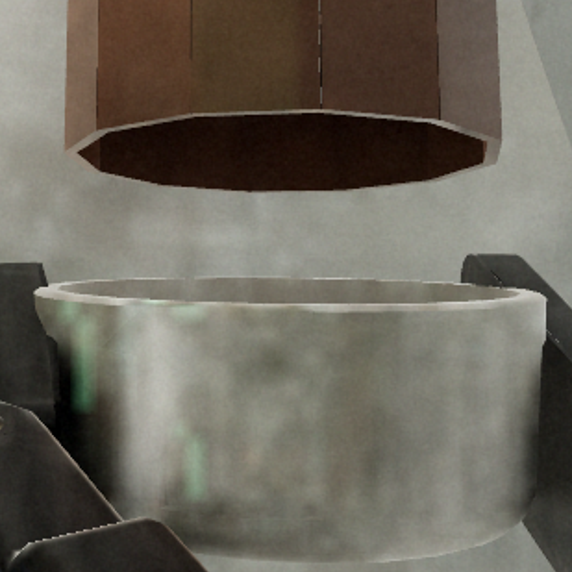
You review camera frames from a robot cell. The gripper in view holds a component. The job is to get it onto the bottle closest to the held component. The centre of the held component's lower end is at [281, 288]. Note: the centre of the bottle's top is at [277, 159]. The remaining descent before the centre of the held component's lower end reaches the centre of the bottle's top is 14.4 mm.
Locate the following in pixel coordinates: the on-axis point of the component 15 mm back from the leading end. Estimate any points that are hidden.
[282, 427]

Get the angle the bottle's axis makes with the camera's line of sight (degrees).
79.4°

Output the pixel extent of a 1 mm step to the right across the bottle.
9.1

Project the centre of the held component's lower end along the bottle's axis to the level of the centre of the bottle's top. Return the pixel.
[280, 159]

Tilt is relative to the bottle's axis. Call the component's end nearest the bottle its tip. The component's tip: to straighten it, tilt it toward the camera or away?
Away, by 8.5°.

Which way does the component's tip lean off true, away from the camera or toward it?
Toward

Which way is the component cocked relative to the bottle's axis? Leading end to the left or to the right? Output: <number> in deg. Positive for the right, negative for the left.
0.0

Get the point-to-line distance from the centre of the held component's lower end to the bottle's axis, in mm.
0.3 mm
